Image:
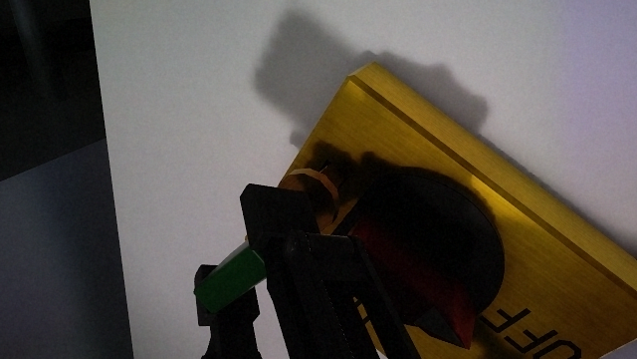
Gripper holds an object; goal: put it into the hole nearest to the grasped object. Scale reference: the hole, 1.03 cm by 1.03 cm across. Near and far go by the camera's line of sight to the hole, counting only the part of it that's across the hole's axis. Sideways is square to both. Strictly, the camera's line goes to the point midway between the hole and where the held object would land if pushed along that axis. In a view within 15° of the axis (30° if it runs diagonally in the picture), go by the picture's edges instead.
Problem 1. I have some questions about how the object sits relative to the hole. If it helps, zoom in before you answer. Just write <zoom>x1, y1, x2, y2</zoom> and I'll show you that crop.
<zoom>280, 120, 380, 220</zoom>
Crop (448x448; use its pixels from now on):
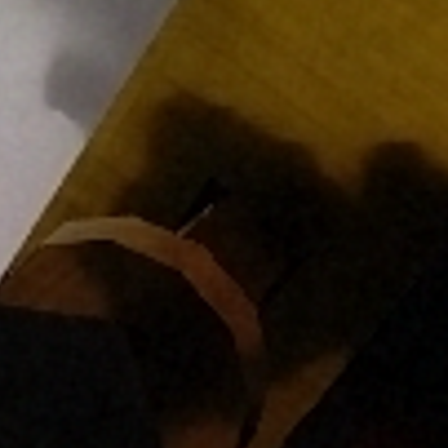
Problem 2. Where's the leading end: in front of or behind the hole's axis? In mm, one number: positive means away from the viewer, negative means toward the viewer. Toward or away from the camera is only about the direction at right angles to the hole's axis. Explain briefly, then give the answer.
Leading end at [238, 241], hole at [229, 256]
Gap along the axis ≈ 1.8 mm
Pushed straight in, it lands at [245, 234]
Its miss has a component of 27.5 px toward the viewer
Scale that way ≈ 8.7 px/mm
Offset = 27.5 / 8.7 = 3.2 mm
Final answer: -3.2
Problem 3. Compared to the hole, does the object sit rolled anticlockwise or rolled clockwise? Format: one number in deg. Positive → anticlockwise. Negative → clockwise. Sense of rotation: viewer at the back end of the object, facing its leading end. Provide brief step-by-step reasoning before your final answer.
Across its leading end, its midline runs from [210, 209] to [266, 273]
Matched to the hole, that would run from [205, 215] to [271, 268]
So it's rolled about 13° clockwise
Final answer: -13
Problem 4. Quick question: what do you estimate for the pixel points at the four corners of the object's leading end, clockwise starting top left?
[183, 232], [237, 186], [294, 251], [238, 294]
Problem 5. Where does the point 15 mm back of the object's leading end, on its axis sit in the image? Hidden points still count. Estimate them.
[172, 310]
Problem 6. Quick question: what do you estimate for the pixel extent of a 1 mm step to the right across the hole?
10.4
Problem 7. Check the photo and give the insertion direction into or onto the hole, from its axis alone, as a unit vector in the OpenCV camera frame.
[0.41, -0.41, 0.81]
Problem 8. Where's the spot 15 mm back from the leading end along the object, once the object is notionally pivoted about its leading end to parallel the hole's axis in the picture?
[173, 310]
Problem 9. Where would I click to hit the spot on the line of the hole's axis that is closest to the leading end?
[221, 264]
